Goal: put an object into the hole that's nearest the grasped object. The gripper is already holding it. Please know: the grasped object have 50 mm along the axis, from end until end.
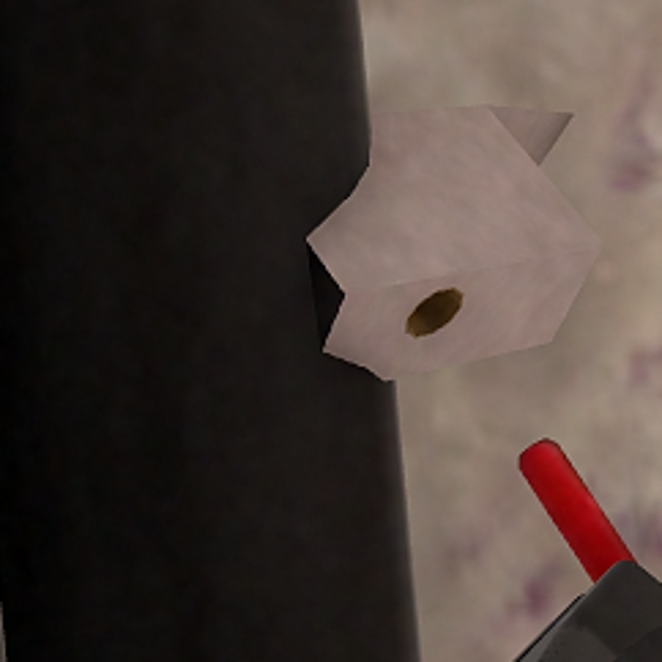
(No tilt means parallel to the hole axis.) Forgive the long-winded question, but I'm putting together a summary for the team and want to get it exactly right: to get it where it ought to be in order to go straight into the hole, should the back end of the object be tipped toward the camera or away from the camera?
Toward
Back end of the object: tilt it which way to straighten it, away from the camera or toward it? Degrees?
Toward the camera, 12.5°
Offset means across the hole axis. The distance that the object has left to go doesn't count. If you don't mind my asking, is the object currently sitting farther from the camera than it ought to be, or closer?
farther
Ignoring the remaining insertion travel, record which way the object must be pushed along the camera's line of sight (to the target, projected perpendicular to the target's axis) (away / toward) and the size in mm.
Toward, 3.0 mm
